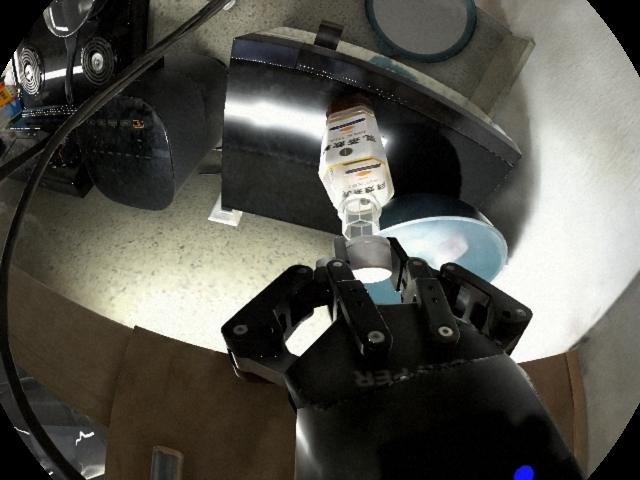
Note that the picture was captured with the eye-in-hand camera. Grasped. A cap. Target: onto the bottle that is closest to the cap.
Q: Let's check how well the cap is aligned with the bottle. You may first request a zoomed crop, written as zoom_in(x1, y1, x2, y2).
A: zoom_in(310, 200, 410, 300)
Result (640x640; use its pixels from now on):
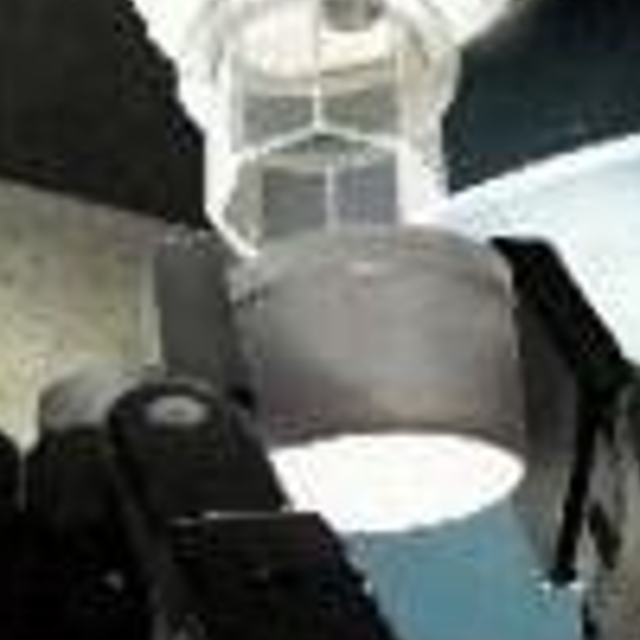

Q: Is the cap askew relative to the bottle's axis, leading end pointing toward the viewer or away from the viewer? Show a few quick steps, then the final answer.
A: If it were straight, the cap would be seen about 52° from end-on
It's seen about 66° from end-on
Its back end leans 66 - 52 = 14° away from the viewer, so its leading end points toward the viewer
Answer: toward

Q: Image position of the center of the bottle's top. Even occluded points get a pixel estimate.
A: (327, 207)

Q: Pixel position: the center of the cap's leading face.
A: (362, 289)

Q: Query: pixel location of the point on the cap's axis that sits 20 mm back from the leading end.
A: (374, 470)

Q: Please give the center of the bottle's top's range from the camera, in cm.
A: 17.4 cm

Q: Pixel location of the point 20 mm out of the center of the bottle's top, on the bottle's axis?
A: (333, 356)

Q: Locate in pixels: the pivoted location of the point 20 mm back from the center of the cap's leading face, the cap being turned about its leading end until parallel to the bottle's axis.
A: (370, 450)

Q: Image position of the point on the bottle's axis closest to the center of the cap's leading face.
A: (331, 290)

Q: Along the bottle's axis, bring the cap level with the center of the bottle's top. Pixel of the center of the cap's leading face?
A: (357, 206)
